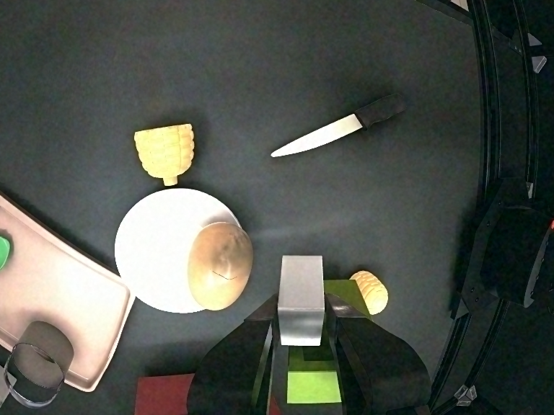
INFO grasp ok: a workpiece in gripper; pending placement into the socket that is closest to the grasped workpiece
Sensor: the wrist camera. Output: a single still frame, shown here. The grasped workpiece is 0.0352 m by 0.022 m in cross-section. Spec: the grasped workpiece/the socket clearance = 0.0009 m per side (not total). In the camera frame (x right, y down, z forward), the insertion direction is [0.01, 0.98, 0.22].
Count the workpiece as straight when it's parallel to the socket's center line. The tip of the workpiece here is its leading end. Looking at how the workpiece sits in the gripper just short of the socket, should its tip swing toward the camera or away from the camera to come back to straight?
Its tip should swing 22° toward the camera.

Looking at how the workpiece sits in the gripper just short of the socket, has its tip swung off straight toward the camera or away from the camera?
Its tip has swung 22° away from the camera.

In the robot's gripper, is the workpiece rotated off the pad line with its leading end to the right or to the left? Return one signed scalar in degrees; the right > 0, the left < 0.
0
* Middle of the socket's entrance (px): (321, 340)
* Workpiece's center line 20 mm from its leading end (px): (301, 299)
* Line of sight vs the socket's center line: 50°
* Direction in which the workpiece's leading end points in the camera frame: [0.06, 0.82, 0.57]
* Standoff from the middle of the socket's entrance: 16 mm
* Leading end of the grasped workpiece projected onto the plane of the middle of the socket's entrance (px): (300, 340)
